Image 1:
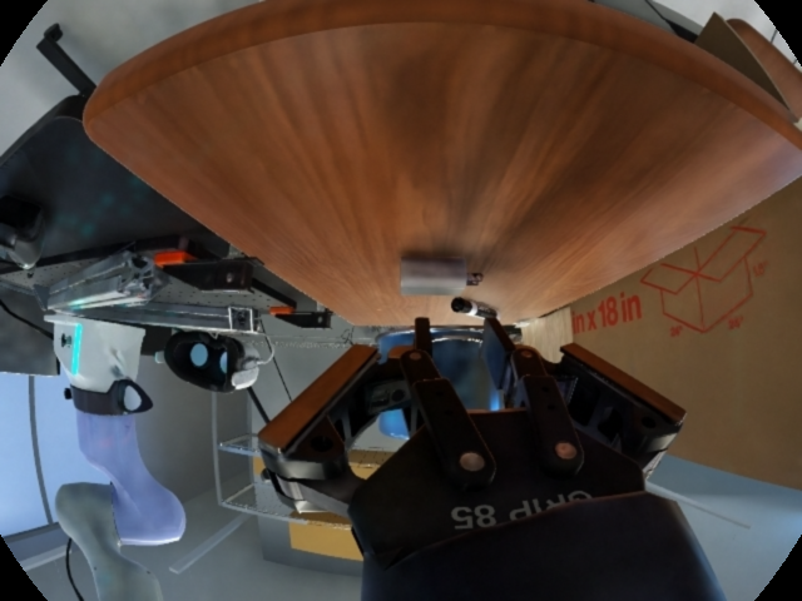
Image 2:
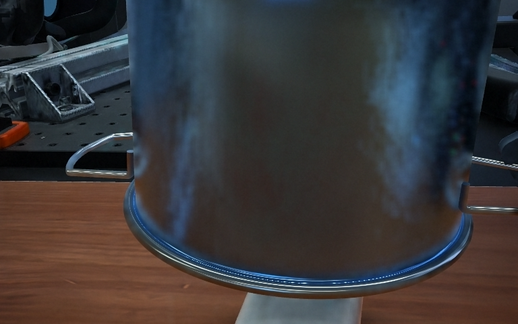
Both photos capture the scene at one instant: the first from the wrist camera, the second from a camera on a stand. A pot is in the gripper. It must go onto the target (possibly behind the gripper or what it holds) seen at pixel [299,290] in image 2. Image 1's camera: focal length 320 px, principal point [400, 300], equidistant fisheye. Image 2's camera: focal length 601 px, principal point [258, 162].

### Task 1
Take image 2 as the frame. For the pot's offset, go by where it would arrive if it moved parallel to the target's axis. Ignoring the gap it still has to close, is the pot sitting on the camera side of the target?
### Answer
Yes

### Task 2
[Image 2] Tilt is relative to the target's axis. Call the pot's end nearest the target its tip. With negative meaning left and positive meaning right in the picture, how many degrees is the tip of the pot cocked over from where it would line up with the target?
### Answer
-5°

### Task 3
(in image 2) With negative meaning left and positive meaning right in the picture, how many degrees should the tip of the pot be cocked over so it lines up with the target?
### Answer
5°
